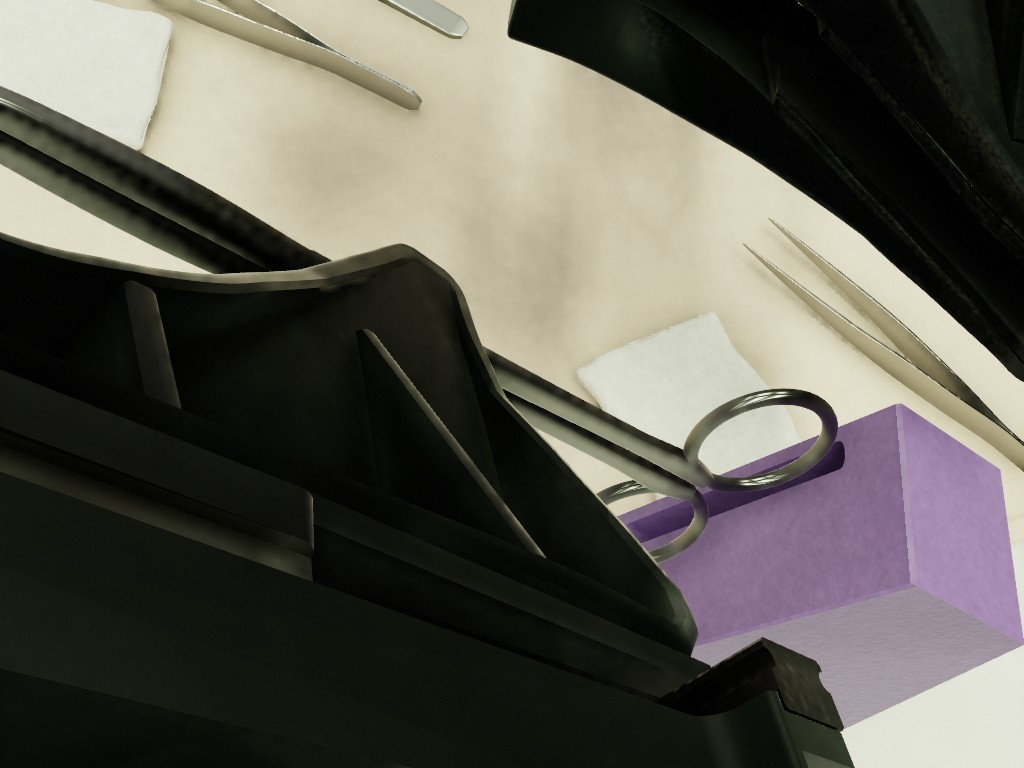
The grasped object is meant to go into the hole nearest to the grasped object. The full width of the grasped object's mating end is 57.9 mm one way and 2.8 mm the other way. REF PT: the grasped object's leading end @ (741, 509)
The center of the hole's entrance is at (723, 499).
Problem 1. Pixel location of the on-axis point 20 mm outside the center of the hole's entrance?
(656, 463)
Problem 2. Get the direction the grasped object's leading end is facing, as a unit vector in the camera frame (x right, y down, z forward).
[0.69, 0.36, 0.63]
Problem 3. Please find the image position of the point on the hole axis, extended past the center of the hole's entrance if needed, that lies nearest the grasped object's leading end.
(699, 486)
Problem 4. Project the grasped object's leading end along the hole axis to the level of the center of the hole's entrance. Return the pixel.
(767, 522)
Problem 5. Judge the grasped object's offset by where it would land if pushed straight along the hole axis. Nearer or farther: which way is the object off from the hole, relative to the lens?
Nearer
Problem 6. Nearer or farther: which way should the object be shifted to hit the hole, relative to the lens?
Farther
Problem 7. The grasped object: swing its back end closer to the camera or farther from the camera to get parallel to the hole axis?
Farther
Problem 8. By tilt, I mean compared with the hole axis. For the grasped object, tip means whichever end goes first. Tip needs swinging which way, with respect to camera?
Toward the camera.
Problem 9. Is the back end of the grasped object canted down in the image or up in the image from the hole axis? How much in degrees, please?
Down, 0.3°
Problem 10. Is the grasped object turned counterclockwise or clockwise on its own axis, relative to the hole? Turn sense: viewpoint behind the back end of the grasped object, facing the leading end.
Counterclockwise
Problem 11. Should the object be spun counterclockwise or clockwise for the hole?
Clockwise
